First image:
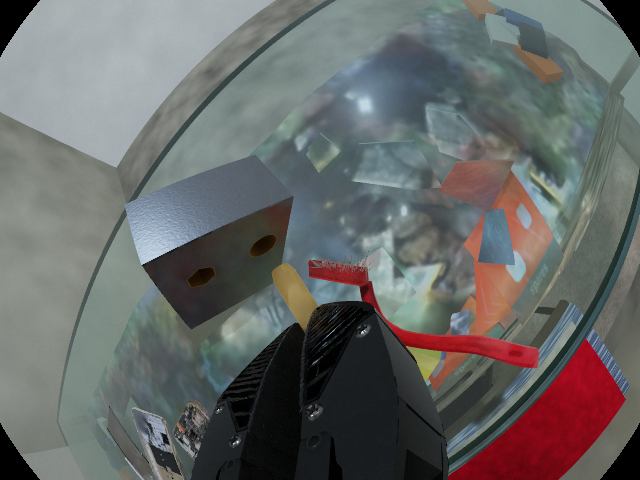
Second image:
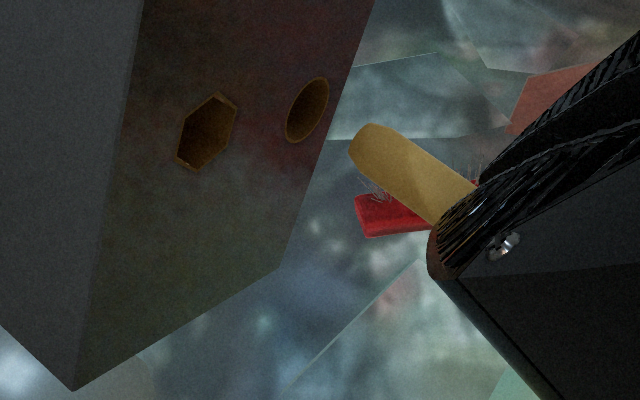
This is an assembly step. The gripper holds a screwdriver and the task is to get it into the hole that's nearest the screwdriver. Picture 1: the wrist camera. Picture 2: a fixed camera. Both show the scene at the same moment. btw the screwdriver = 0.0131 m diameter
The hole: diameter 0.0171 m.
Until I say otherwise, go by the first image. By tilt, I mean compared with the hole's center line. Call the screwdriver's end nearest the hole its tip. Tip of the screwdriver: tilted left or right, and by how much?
Right by 6°

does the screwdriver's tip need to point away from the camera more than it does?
yes

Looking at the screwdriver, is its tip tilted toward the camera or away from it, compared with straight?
toward
